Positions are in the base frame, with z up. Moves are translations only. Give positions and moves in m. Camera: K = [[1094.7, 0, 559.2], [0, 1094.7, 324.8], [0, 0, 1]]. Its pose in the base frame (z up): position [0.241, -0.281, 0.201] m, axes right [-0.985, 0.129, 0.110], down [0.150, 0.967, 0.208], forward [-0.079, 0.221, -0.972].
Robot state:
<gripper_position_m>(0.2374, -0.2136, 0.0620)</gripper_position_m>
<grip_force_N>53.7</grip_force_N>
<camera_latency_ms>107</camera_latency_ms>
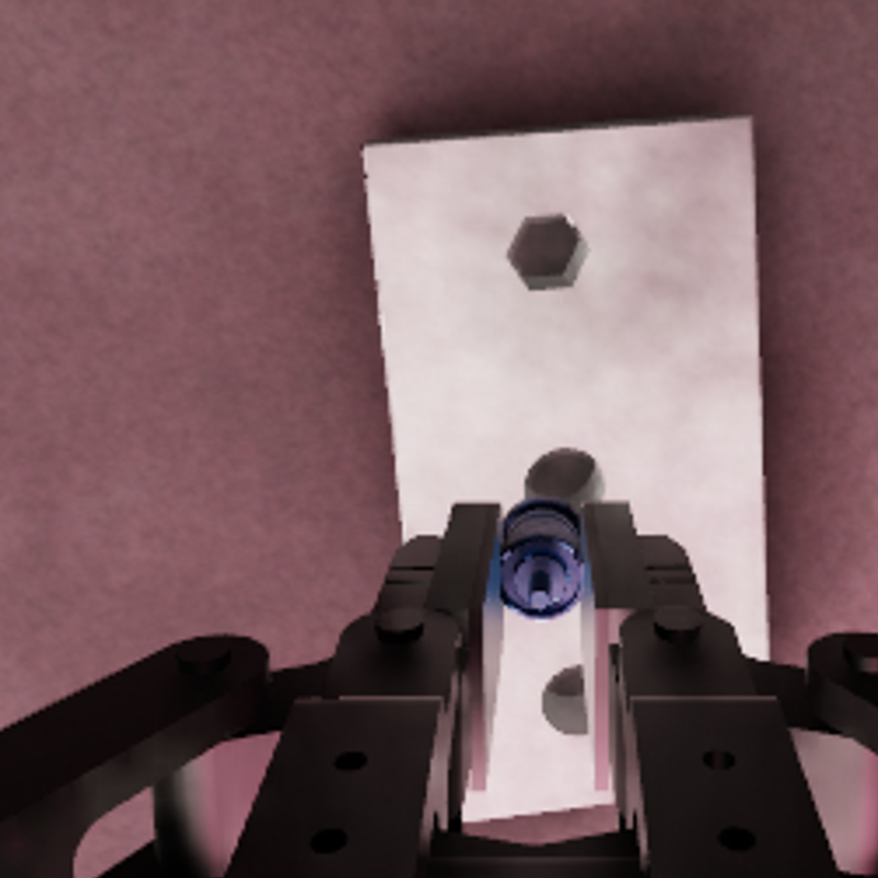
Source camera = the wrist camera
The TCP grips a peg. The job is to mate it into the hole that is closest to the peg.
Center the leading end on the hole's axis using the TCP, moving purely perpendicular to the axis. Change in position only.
(-0.0060, 0.0030, 0.0000)
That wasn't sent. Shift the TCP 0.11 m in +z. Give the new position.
(0.2374, -0.2136, 0.1720)
